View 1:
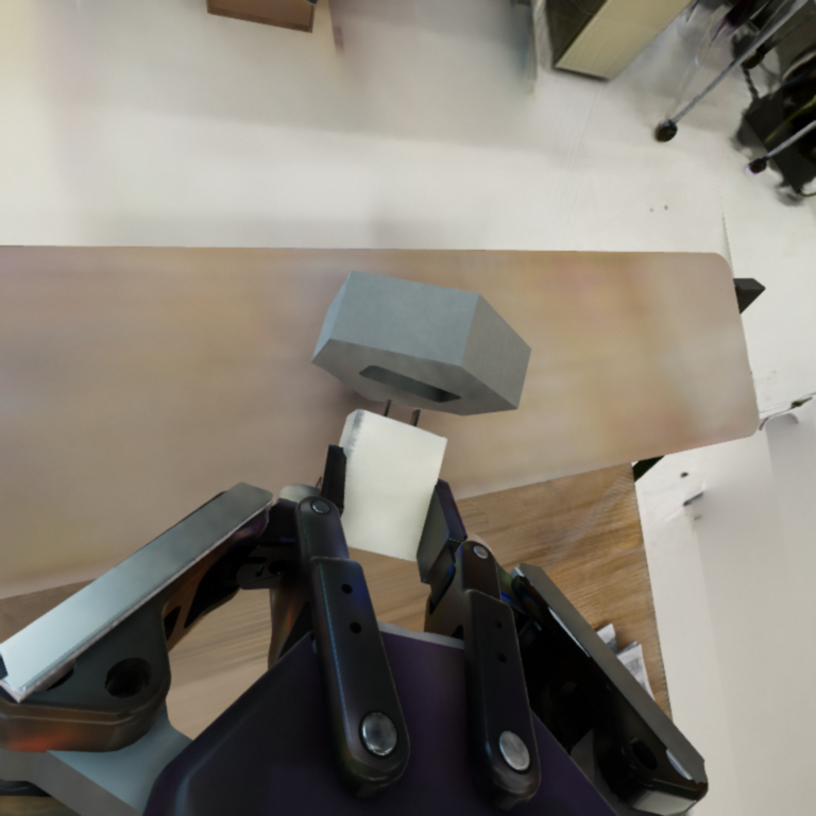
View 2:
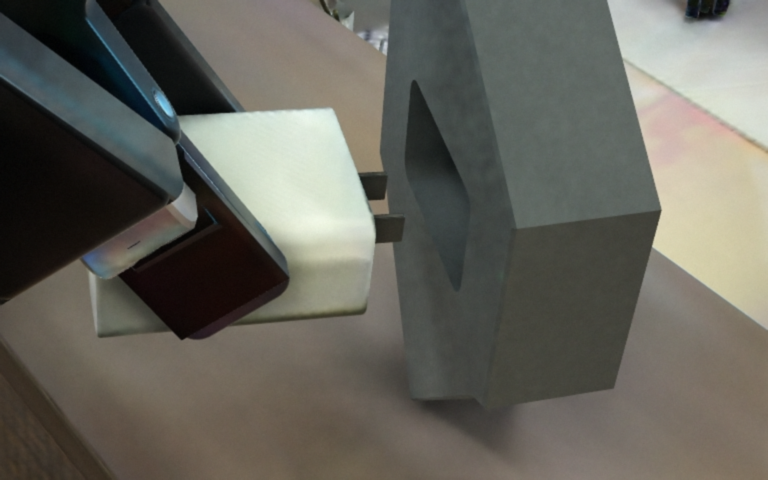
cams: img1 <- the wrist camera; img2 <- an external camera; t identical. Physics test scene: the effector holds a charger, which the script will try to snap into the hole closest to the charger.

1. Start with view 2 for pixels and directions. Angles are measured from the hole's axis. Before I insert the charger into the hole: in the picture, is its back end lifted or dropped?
Lifted
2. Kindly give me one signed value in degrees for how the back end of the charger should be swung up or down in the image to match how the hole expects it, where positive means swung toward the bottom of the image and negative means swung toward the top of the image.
+3°
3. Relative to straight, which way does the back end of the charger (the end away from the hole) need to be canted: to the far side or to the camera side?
Far side
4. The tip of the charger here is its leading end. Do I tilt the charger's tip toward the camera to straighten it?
Yes.
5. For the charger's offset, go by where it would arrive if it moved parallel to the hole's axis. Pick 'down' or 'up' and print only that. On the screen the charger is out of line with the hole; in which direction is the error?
down
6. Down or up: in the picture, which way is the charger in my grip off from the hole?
down
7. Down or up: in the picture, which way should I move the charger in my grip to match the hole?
up
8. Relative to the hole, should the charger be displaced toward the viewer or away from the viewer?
Toward the viewer
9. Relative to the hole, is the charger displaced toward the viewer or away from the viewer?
Away from the viewer
